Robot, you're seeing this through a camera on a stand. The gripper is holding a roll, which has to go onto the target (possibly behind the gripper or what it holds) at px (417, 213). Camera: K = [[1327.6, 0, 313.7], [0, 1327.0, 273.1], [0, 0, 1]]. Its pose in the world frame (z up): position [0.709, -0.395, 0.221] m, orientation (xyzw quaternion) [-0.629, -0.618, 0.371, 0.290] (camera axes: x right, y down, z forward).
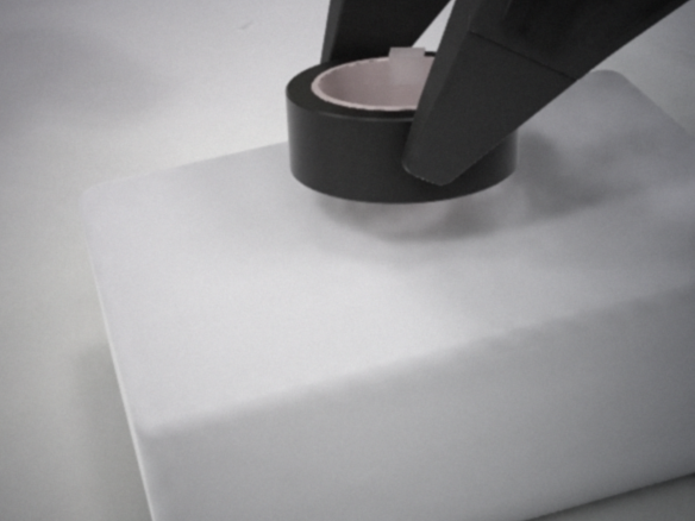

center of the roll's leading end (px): (403, 163)
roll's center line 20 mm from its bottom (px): (401, 81)
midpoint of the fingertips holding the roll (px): (381, 141)
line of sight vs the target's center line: 58 degrees
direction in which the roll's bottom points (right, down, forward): [0.05, 0.91, 0.42]
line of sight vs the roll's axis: 70 degrees
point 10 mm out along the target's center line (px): (414, 177)
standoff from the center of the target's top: 10 mm
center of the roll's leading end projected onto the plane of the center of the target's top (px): (406, 199)
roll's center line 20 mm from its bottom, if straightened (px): (397, 87)
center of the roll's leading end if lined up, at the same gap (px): (414, 176)

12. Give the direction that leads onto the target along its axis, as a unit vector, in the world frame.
[0.00, 0.00, -1.00]

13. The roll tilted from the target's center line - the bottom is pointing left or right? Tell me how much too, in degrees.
left, 3 degrees

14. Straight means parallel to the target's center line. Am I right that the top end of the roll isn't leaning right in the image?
No

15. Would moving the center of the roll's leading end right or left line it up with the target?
right

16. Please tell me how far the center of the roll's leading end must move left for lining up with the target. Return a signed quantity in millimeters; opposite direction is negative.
-2

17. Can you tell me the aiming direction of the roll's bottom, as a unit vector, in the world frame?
[0.16, -0.05, -0.99]

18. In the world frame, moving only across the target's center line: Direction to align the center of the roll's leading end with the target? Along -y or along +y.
+y

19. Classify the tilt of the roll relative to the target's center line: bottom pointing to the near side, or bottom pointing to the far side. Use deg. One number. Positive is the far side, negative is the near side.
-9

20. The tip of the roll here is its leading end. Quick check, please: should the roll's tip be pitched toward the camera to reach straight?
No

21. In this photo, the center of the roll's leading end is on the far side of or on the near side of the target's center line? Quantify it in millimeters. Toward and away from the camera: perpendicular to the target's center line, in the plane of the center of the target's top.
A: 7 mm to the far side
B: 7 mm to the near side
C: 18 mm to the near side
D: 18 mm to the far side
A

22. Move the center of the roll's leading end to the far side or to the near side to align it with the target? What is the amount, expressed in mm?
near side, 7 mm
